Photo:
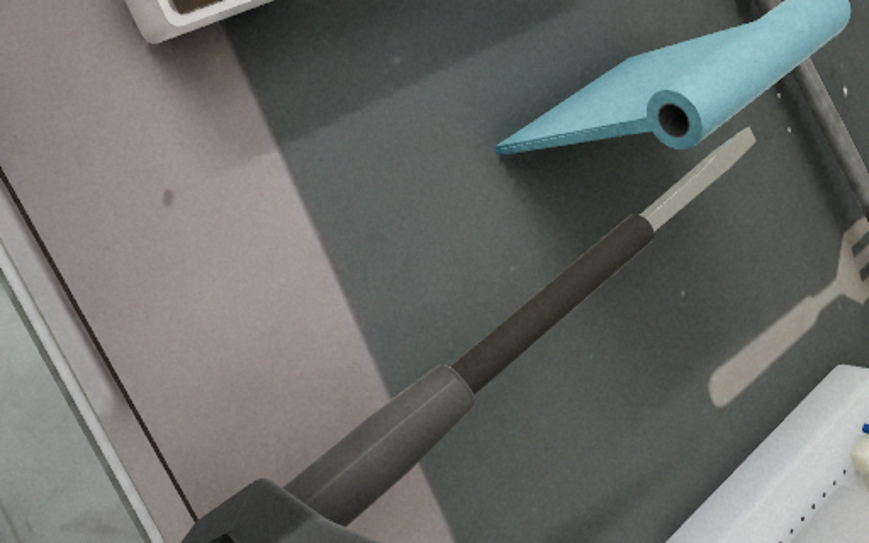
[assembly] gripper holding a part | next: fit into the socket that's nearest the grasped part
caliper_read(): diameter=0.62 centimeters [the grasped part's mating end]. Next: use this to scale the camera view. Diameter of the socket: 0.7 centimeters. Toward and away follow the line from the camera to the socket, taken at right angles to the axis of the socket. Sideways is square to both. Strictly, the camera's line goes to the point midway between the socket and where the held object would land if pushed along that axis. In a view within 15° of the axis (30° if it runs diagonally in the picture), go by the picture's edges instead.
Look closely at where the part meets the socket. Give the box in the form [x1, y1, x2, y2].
[569, 0, 869, 300]
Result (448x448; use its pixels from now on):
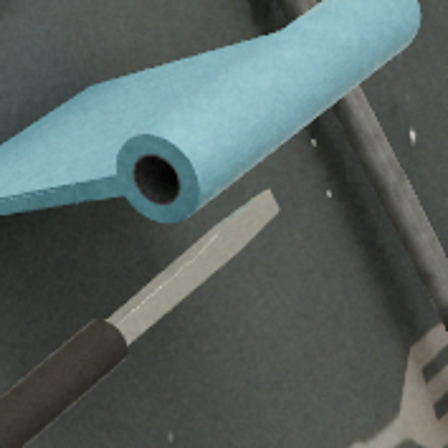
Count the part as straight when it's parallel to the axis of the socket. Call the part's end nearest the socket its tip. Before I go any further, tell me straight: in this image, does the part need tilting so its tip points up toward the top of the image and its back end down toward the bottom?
No
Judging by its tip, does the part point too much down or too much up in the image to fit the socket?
up
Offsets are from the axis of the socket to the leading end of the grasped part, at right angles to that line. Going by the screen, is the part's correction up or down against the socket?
The correction is up on the screen.
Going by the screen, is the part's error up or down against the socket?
The error is down on the screen.
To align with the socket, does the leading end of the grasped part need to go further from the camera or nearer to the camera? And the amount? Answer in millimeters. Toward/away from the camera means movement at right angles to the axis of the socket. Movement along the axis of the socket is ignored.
13.8 mm further
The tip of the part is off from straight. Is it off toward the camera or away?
toward
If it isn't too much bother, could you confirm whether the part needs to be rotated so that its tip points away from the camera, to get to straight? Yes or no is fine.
Yes
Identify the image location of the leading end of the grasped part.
(273, 199)
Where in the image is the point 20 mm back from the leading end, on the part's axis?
(161, 295)
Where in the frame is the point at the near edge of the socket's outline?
(171, 166)
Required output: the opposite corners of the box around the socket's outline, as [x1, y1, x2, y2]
[134, 155, 178, 202]
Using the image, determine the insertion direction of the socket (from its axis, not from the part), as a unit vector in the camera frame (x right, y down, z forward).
[0.73, -0.53, 0.44]
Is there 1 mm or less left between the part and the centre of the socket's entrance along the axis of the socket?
yes
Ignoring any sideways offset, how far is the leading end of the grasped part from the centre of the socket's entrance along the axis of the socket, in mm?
0.8 mm
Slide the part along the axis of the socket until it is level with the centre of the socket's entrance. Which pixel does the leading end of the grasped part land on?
(276, 196)
